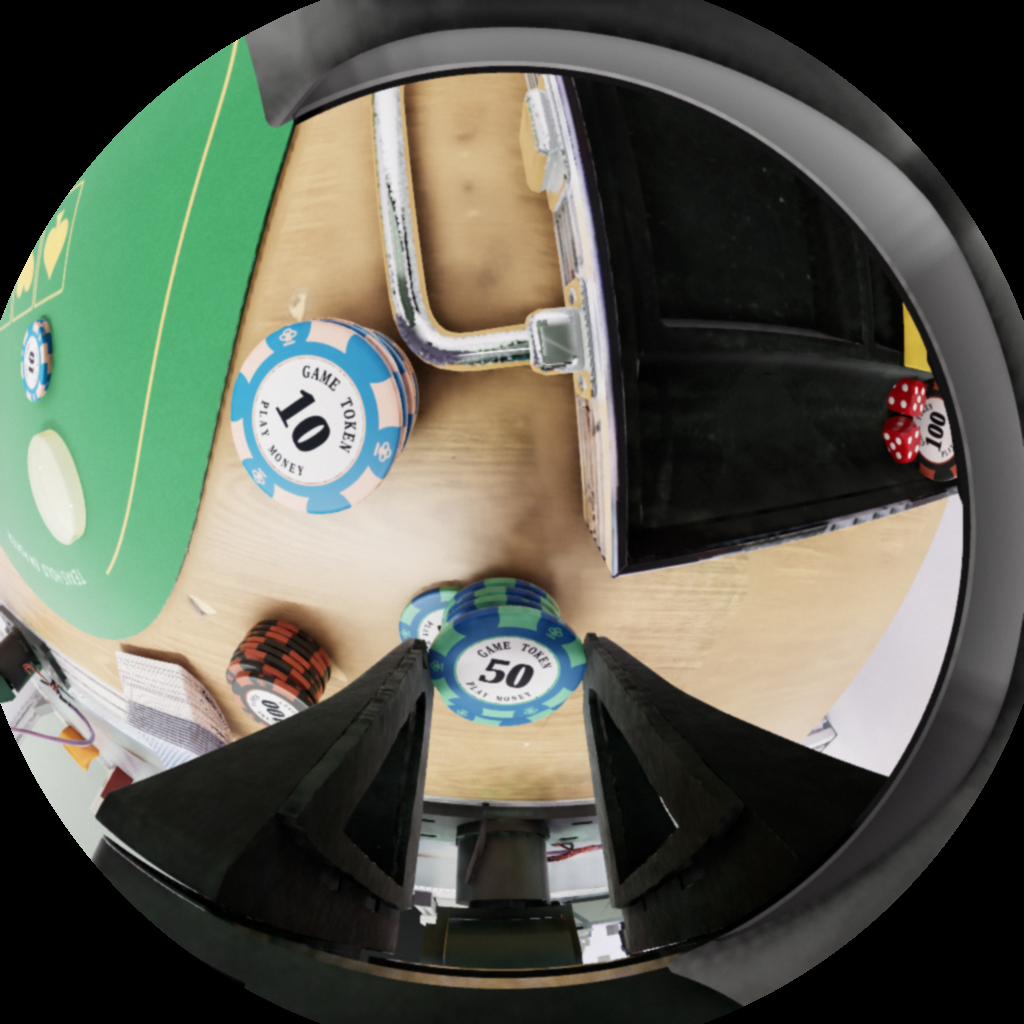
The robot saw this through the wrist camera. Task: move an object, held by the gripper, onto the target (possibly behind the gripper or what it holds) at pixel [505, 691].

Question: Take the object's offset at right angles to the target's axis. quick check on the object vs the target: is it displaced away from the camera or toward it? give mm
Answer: toward the camera, 17 mm
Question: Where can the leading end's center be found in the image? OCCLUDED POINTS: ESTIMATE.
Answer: (506, 664)
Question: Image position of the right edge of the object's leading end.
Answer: (584, 660)
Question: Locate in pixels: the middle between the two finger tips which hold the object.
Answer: (507, 659)
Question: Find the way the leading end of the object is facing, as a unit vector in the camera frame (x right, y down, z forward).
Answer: [-0.03, -0.40, 0.92]
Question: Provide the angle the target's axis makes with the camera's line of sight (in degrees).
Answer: 52°
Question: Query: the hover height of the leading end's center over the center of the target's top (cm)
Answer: 0.4 cm
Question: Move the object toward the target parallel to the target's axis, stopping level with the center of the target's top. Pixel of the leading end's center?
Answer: (506, 653)
